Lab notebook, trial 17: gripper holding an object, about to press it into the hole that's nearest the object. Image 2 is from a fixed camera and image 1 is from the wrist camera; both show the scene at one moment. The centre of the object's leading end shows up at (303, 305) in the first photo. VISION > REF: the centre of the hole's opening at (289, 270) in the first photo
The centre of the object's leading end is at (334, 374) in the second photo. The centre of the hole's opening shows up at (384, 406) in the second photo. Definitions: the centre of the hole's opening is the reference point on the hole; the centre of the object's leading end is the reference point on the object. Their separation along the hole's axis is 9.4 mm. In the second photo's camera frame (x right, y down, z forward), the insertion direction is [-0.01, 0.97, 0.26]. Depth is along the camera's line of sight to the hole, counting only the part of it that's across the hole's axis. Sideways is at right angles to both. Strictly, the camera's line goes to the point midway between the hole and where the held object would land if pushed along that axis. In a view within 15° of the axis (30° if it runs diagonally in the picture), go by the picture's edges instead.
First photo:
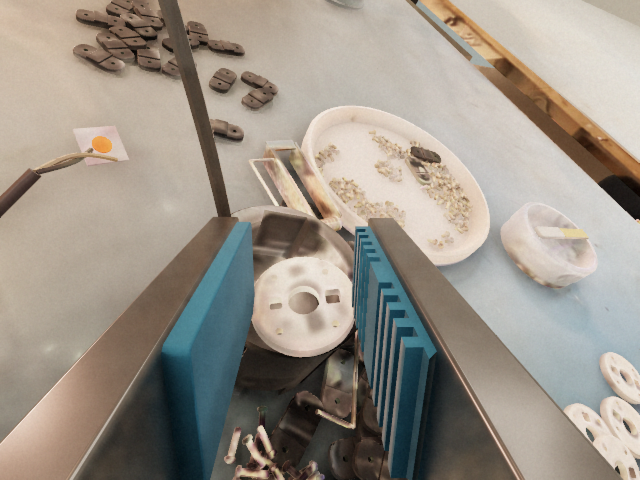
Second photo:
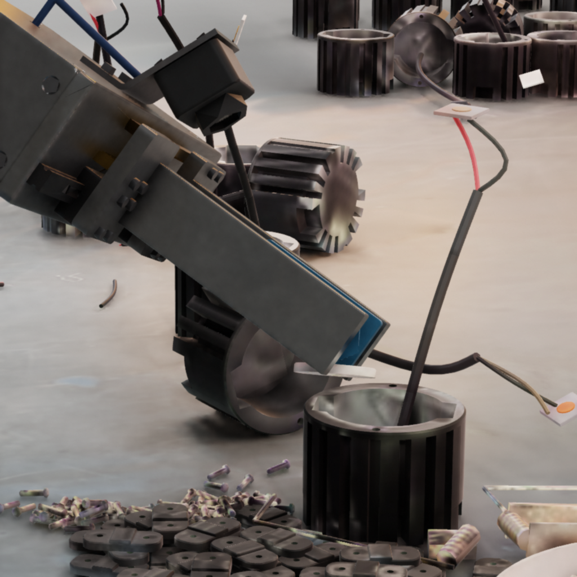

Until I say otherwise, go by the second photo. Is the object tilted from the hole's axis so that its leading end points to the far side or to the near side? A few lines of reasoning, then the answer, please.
Leading end at (334, 374)
10 mm back along its center line: (337, 342)
If it were straight, that would be at (335, 344)
The difference has a component of 3.1 px to the far side
At about 0.91 px/mm, that's 3.1 / 0.91 = 3.4 mm
Its upper end leans asin(3.4 / 10) = 20° that way, so its leading end points to the near side
=> Near side
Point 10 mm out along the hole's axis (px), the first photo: (301, 251)
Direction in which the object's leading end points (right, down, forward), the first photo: [-0.03, 0.62, 0.79]
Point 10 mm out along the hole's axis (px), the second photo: (385, 376)
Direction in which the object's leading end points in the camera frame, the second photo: [-0.08, 0.99, -0.08]
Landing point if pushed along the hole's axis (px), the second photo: (334, 403)
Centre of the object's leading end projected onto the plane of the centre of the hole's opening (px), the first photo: (291, 321)
